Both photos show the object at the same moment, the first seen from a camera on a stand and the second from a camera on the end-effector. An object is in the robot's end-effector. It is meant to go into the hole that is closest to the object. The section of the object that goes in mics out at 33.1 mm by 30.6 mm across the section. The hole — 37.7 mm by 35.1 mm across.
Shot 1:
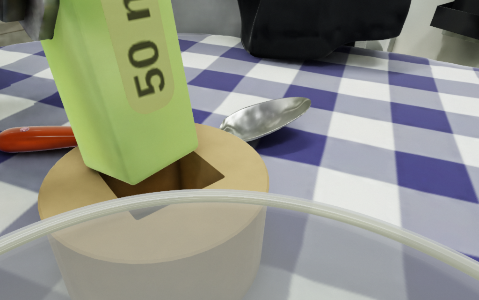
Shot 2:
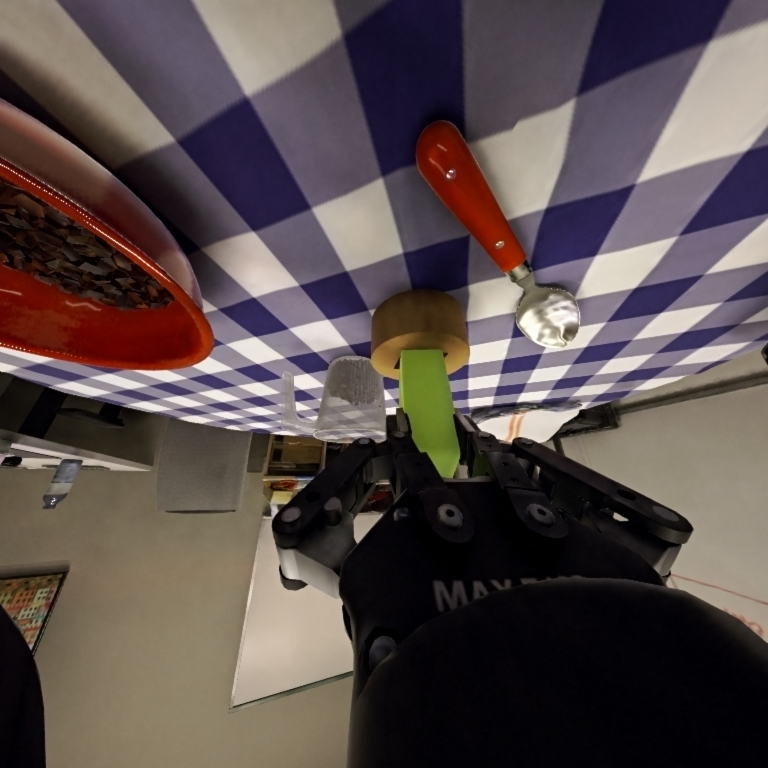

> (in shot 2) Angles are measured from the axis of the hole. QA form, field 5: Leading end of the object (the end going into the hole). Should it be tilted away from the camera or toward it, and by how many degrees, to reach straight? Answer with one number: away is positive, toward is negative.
-11°
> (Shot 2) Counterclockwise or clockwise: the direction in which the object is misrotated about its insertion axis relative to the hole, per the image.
counterclockwise
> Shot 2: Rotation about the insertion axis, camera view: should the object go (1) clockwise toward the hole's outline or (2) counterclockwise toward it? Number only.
1
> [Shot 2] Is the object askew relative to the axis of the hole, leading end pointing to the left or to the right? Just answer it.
left
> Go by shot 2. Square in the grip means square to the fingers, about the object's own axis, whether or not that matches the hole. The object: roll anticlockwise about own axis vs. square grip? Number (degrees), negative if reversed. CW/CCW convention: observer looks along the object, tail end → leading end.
1
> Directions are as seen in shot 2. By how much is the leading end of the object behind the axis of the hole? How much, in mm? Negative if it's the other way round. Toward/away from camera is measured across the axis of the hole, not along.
-7
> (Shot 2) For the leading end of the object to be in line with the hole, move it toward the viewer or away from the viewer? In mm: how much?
7 mm away
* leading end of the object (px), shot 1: (144, 159)
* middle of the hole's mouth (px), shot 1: (160, 172)
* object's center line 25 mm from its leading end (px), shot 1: (127, 97)
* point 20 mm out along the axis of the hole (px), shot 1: (155, 126)
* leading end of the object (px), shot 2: (419, 360)
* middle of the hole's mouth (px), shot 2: (419, 361)
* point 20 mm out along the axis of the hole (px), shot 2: (421, 382)
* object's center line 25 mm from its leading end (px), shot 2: (422, 385)
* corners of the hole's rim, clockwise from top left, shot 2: (403, 348), (448, 353), (432, 372), (393, 368)
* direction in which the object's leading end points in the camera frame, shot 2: [0.00, -0.82, 0.58]
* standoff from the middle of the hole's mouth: 3 mm
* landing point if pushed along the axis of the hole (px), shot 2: (419, 357)
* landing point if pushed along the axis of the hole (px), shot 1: (145, 166)
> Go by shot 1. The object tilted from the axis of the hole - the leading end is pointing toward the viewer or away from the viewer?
toward
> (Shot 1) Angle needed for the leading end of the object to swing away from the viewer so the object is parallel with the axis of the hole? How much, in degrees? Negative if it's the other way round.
9
